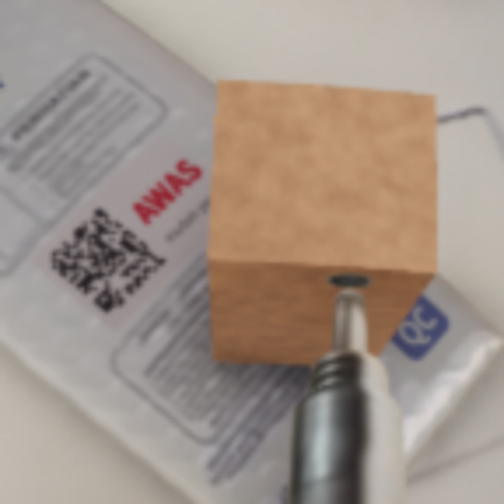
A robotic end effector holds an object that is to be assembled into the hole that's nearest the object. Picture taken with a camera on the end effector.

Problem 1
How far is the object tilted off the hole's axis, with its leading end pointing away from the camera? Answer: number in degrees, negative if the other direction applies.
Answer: +28.4

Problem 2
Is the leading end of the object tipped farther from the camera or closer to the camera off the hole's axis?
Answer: farther

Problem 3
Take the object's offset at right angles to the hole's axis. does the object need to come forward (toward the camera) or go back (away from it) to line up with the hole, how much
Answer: back, 3 mm

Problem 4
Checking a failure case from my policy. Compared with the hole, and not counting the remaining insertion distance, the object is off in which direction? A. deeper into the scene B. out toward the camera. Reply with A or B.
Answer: B

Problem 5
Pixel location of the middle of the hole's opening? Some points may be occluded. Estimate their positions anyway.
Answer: (349, 281)

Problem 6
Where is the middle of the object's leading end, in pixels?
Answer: (350, 300)

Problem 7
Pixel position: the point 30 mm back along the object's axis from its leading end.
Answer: (347, 439)

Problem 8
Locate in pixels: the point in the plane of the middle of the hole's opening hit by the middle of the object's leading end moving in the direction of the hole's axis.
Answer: (350, 275)
